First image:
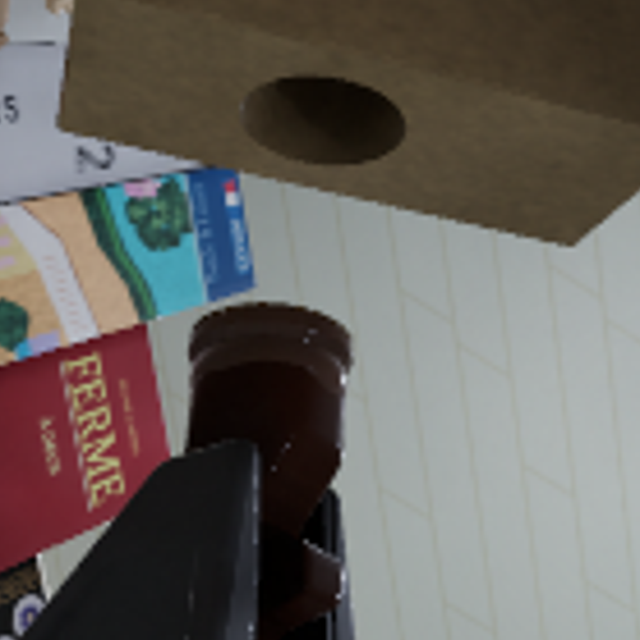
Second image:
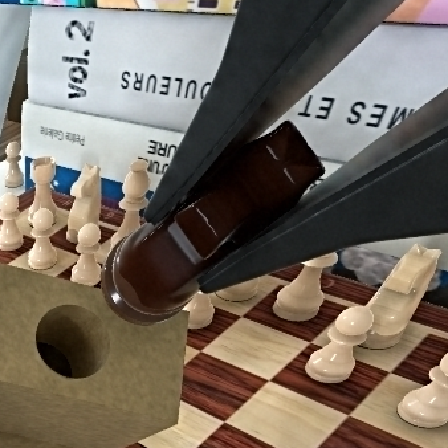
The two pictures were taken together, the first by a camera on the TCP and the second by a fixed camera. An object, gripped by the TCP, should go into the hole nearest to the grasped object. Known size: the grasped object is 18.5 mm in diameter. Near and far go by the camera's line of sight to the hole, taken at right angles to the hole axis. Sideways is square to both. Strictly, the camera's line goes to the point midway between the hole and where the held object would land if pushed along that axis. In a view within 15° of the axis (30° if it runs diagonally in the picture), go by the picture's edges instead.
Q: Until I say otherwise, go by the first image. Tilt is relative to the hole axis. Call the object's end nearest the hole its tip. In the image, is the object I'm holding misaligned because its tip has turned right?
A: No
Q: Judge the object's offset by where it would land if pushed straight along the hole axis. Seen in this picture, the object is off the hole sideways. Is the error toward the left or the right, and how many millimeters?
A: Toward the left, 2 mm
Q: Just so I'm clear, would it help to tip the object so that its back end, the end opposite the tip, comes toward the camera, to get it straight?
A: No
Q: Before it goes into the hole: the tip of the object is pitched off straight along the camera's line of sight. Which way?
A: Away from the lens
